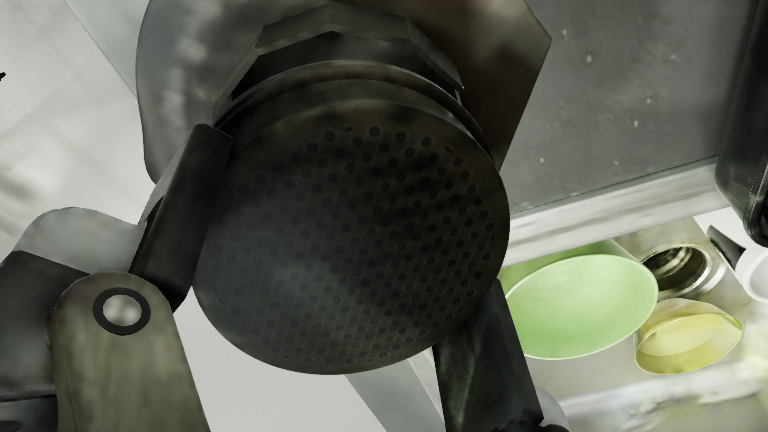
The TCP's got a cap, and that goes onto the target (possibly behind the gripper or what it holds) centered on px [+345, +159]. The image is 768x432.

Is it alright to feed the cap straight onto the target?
Not yet. Swing the cap's tail end 10 degrees to the left and 9 degrees further from the camera, pivoting on its leading end. Shift the cap 0.0108 m nearer to the camera. Then slide it straight on.
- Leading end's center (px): (345, 218)
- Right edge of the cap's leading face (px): (489, 209)
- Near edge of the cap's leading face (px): (344, 58)
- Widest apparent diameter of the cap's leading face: 315 px
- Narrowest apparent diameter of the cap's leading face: 271 px
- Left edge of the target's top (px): (209, 153)
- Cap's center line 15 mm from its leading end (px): (356, 254)
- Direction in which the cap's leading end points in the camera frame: [-0.23, -0.50, 0.84]
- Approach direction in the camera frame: [-0.04, -0.63, 0.77]
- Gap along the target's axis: 0.0091 m
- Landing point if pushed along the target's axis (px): (346, 195)
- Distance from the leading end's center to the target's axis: 0.0108 m
